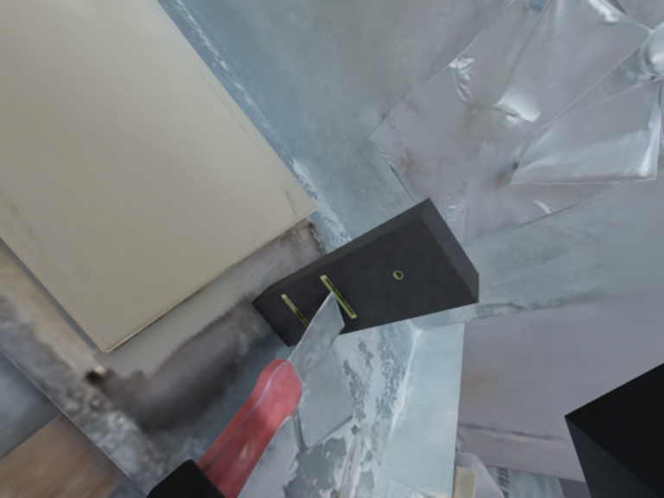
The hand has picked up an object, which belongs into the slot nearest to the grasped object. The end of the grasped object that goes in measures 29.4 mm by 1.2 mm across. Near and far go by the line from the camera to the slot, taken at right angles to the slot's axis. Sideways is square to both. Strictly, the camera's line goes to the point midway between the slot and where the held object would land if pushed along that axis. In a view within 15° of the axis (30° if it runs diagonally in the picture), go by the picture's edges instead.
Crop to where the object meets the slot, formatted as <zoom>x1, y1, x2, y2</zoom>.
<zoom>190, 238, 450, 498</zoom>
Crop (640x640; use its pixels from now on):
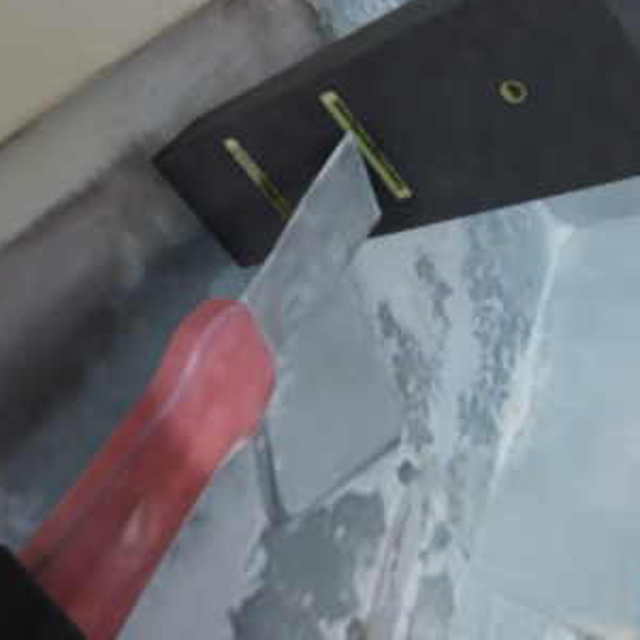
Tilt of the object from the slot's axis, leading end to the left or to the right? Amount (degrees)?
1° right
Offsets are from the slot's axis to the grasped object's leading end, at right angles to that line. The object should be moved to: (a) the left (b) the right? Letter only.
a
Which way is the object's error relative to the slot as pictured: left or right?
Right
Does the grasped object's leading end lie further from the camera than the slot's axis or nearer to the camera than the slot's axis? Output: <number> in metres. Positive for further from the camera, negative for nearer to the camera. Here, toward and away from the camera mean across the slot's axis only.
0.0029
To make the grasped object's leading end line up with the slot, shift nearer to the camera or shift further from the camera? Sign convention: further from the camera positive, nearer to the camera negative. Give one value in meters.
-0.0029
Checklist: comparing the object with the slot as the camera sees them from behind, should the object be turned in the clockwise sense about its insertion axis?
No
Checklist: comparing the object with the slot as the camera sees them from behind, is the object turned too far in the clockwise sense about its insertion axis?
Yes
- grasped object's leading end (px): [366, 172]
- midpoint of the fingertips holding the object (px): [21, 639]
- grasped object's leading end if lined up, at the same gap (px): [357, 158]
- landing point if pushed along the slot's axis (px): [374, 160]
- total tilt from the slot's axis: 1°
